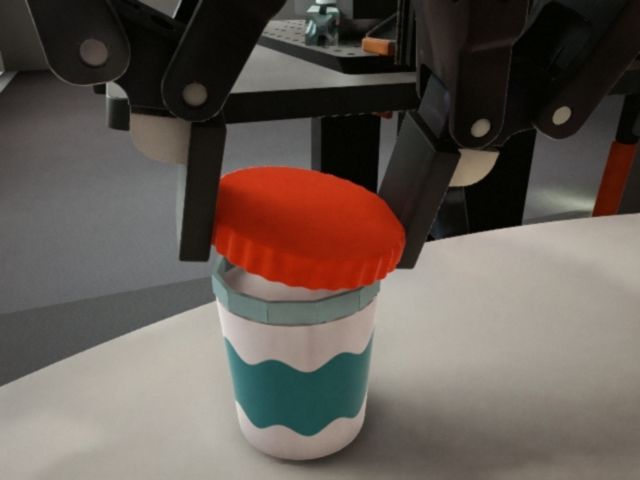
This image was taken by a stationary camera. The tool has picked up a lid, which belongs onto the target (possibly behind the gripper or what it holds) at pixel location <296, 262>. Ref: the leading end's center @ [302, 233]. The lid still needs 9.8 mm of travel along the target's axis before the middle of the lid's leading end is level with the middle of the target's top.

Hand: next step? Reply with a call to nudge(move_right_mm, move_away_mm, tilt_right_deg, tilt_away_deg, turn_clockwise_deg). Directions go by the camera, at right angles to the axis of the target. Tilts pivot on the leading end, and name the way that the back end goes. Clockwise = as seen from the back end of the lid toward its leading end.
nudge(-1.7, 3.2, -12, 7, 0)
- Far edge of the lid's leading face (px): [302, 191]
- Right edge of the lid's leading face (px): [398, 248]
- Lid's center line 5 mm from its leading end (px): [305, 216]
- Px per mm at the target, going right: 3.7
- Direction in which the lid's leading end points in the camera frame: [-0.20, 0.86, 0.48]
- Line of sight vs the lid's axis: 62°
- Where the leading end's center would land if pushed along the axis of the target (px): [303, 267]
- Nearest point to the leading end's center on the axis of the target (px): [295, 229]
